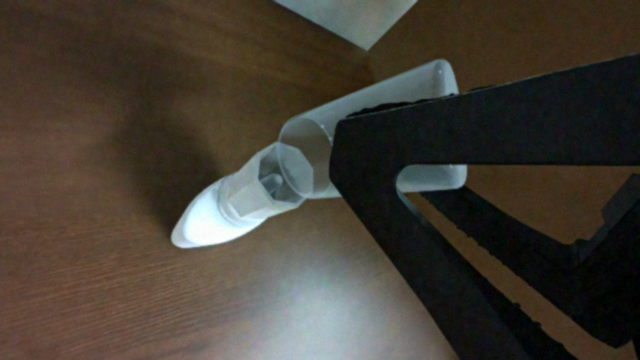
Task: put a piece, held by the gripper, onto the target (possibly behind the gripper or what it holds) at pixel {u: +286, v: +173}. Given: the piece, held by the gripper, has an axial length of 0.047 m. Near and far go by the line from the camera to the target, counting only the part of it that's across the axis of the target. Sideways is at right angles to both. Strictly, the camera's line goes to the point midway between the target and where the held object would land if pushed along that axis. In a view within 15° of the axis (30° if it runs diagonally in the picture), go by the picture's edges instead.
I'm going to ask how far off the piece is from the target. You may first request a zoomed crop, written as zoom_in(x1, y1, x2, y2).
zoom_in(210, 80, 380, 250)
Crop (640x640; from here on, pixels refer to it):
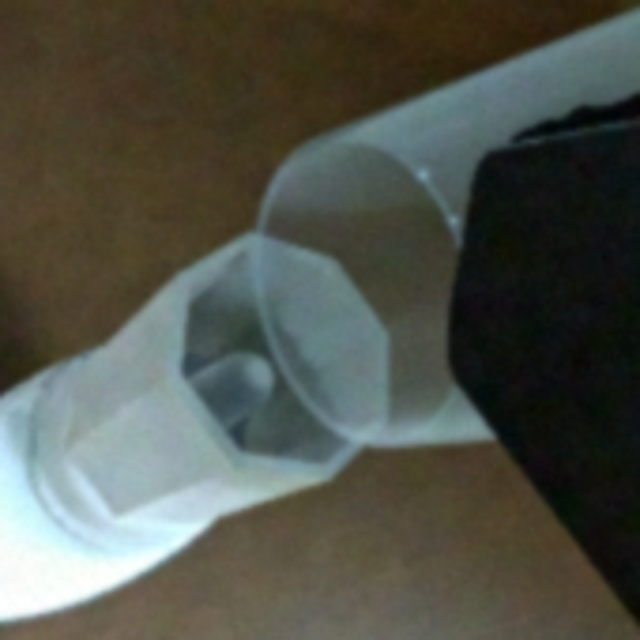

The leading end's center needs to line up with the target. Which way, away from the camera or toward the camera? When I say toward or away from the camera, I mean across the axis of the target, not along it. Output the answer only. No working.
Toward

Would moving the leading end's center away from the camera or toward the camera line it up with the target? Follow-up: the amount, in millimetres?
Toward, 9 mm

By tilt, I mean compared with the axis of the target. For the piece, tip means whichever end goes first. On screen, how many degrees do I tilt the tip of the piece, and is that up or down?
14.2°, down

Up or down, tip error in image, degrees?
Up 14.2°

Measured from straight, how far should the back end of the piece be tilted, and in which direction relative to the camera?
4.3°, toward the camera

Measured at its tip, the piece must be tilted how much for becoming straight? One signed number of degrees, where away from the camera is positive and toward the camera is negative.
+4.3°

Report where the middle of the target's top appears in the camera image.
x=289, y=353

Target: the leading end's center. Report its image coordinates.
x=380, y=289

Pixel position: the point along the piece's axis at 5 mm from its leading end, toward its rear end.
x=417, y=281

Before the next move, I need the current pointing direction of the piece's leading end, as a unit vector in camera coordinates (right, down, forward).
[-0.75, 0.09, 0.65]

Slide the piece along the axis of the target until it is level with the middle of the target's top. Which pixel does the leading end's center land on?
x=345, y=311
